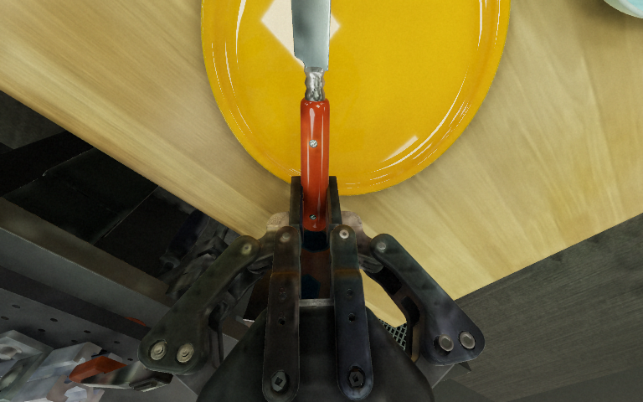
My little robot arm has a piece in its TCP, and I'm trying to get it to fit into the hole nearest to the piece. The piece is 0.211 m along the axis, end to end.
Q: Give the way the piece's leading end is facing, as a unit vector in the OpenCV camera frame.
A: [-0.02, 0.78, 0.62]

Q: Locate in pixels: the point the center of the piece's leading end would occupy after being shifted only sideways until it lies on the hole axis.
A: (314,238)

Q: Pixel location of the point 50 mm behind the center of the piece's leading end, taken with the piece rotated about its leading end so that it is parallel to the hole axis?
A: (313,176)

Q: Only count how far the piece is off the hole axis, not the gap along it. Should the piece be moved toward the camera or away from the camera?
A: toward the camera

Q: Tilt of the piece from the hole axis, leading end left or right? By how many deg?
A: left, 1°

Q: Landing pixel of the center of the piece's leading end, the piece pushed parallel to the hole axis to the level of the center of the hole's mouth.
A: (314,230)

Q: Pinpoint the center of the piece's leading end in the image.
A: (314,228)

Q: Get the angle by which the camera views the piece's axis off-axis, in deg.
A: 45°

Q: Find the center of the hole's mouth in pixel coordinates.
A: (314,240)

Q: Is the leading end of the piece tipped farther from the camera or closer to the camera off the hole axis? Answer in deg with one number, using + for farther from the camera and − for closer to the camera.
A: -10

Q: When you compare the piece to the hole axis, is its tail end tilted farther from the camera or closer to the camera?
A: farther
